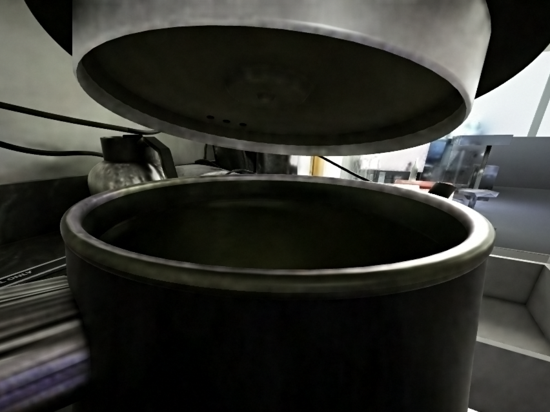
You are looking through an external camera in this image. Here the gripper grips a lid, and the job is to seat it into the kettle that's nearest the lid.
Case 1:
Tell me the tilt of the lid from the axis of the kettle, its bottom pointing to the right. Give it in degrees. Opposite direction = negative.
-5.9

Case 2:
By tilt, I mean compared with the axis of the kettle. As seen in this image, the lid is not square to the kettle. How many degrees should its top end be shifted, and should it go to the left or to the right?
5.9 degrees, to the left

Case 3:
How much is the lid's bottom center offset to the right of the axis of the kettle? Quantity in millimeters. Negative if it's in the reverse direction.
-1

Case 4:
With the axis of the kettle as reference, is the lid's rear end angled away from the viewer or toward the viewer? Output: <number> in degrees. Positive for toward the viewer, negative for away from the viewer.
-11.7

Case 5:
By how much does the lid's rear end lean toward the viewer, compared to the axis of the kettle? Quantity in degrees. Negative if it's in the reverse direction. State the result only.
-11.7
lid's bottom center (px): [262, 126]
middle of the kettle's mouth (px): [263, 195]
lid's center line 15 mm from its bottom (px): [272, 47]
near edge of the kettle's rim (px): [263, 267]
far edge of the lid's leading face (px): [260, 152]
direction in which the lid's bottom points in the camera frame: [-0.12, 0.98, 0.19]
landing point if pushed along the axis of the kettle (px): [260, 195]
